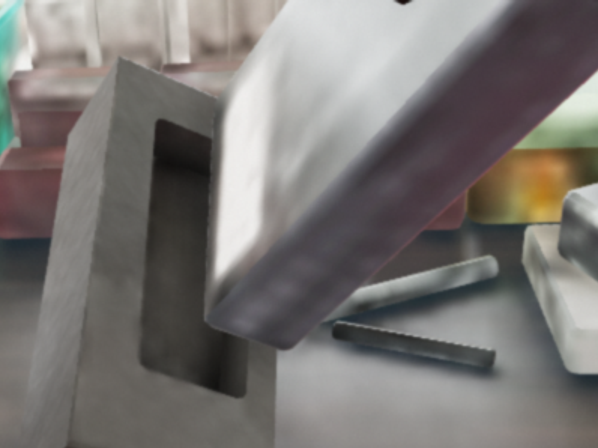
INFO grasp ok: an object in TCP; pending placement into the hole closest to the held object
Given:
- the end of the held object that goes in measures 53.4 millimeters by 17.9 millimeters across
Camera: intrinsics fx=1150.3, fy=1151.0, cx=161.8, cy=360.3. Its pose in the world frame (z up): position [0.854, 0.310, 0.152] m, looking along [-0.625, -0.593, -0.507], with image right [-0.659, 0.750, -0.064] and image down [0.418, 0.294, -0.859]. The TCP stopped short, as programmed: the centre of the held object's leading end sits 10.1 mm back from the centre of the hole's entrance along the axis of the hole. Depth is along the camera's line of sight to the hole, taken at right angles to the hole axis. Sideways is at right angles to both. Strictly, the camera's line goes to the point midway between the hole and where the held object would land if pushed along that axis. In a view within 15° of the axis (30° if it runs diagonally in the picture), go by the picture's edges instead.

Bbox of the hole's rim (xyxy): [130, 116, 256, 401]
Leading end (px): [246, 224]
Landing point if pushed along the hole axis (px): [219, 252]
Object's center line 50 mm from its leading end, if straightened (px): [412, 43]
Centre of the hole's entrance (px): [198, 250]

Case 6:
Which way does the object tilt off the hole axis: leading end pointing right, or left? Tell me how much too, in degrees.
Right, 1 deg
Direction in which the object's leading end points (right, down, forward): [-0.43, 0.46, 0.78]

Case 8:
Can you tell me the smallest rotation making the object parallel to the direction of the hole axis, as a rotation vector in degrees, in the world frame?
[-1, -1, 1]

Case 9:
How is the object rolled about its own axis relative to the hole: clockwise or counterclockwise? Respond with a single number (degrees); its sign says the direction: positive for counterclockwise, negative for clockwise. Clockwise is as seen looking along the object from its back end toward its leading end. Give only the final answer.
0

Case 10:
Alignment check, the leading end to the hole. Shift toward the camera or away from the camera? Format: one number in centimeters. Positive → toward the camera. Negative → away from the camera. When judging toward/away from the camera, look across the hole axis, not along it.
+0.34

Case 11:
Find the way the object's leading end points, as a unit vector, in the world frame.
[-0.02, -0.65, -0.76]

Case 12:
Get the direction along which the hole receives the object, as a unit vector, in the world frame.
[0.00, -0.66, -0.75]
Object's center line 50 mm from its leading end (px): [406, 41]
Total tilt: 1 deg
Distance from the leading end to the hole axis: 0.47 cm
